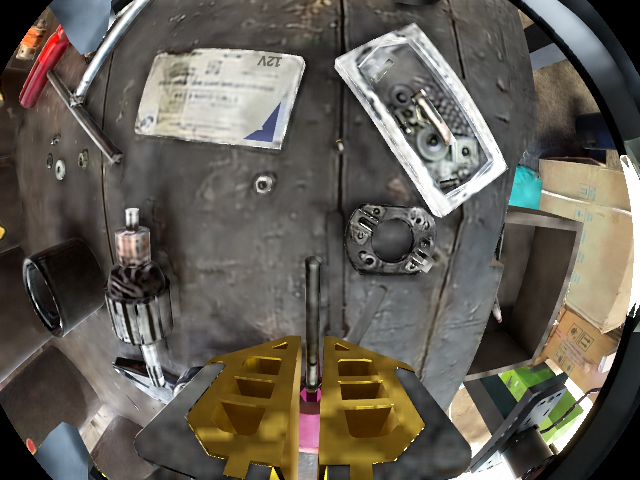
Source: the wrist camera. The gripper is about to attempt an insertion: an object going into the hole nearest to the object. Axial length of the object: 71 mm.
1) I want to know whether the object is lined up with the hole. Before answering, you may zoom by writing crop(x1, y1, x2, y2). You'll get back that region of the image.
crop(270, 310, 370, 410)
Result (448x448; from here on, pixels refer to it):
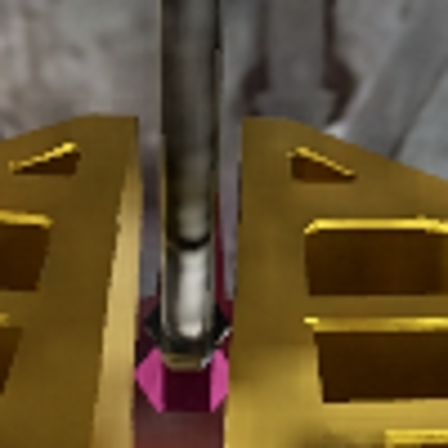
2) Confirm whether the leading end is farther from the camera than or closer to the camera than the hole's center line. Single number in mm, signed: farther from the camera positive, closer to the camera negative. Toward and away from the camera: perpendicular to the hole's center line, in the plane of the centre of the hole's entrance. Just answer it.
0
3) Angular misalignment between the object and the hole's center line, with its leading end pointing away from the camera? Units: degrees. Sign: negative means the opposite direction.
11.1
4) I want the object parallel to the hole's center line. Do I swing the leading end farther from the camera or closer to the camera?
closer
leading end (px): (187, 344)
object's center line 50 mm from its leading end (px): (190, 7)
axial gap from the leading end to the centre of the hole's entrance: 5 mm
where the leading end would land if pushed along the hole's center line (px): (186, 373)
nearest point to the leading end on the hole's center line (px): (186, 346)
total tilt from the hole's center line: 11.1°
